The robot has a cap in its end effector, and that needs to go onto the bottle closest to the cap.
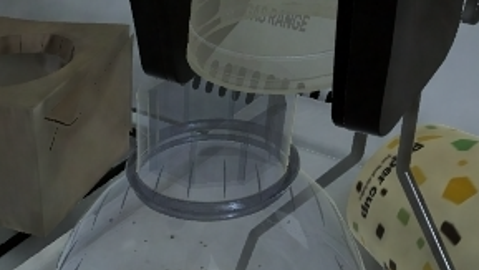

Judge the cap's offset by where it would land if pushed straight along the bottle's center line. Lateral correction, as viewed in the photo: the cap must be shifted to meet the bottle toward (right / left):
Left
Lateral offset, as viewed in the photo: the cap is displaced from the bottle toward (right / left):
Right
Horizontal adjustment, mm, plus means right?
-9 mm
